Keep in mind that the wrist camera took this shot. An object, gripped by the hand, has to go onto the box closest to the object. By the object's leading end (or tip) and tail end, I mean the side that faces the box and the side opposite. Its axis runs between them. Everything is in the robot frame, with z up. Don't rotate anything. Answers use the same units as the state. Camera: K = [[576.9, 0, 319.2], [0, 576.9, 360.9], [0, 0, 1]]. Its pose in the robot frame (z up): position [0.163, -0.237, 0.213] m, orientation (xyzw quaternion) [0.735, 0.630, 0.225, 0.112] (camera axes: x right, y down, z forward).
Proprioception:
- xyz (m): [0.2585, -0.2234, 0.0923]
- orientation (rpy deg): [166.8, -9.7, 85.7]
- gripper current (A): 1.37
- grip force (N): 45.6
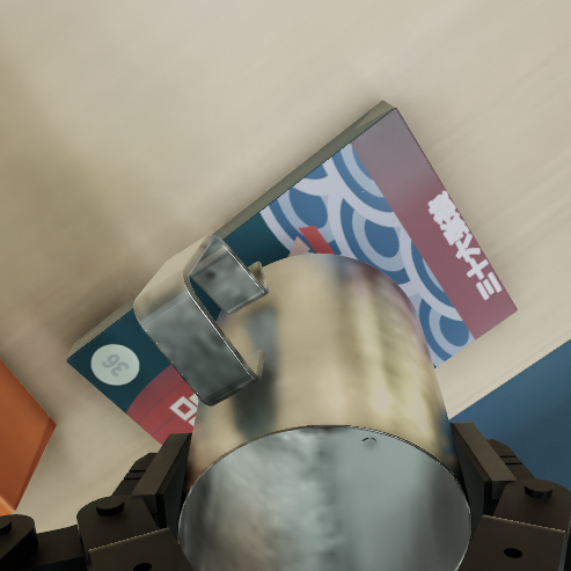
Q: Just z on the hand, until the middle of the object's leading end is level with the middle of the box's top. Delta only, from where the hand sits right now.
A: [0.0000, 0.0000, -0.0273]

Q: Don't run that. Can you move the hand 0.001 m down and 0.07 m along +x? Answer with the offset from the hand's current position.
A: [0.0700, 0.0000, -0.0010]
